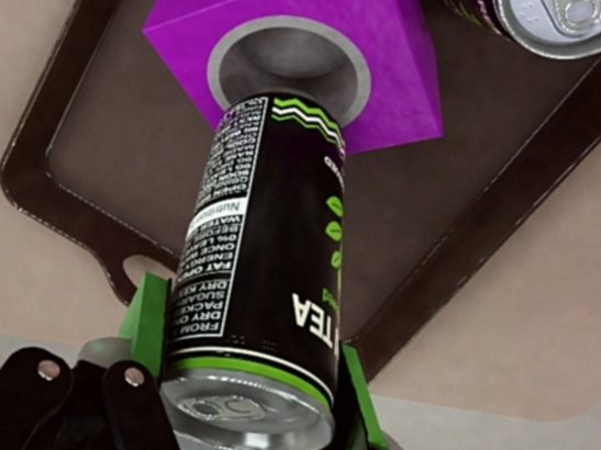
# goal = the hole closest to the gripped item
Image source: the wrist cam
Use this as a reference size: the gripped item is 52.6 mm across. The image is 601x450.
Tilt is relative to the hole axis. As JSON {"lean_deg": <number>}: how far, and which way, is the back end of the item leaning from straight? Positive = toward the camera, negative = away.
{"lean_deg": 4}

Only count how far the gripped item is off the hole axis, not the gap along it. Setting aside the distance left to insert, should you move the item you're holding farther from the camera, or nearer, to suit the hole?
Nearer
